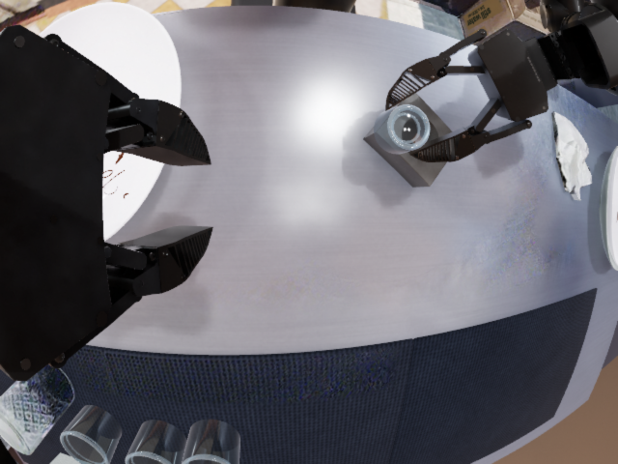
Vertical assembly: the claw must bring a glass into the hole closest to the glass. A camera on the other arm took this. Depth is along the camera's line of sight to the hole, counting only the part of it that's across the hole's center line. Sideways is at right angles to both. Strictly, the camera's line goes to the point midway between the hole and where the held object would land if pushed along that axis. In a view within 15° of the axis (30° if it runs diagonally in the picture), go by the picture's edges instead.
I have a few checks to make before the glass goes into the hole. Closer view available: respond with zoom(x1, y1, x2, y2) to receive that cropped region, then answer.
zoom(270, 30, 440, 200)
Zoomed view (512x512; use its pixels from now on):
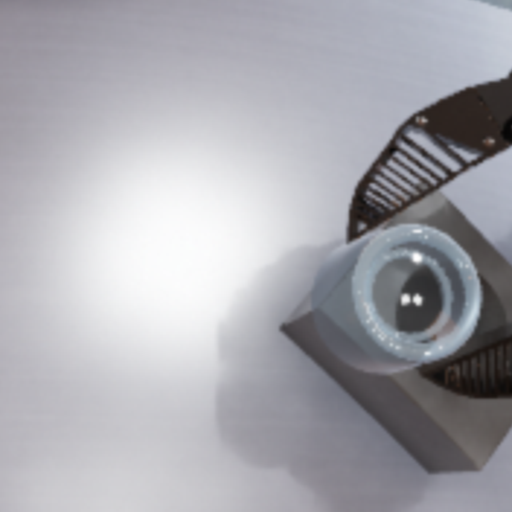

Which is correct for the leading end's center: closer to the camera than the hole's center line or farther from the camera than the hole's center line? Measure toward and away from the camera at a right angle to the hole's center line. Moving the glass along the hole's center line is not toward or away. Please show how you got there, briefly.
Leading end at (378,304), hole at (454,325)
Gap along the axis ≈ 11.7 mm
Pushed straight in, it lands at (364,311)
Its miss has a component of 77.0 px closer to the camera
Scale that way ≈ 2.23 px/mm
Offset = 77.0 / 2.23 = 34.5 mm
=> Closer

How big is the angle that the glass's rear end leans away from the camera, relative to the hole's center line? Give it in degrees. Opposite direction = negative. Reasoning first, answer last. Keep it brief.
If it were straight, the glass would be seen about 29° from end-on
It's seen about 19° from end-on
Its rear end leans 29 - 19 = 10° closer to the camera, so its leading end points farther from the camera
=> -10
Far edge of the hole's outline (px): (502,305)
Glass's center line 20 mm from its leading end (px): (396,298)
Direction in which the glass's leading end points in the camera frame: [-0.02, -0.23, 0.97]
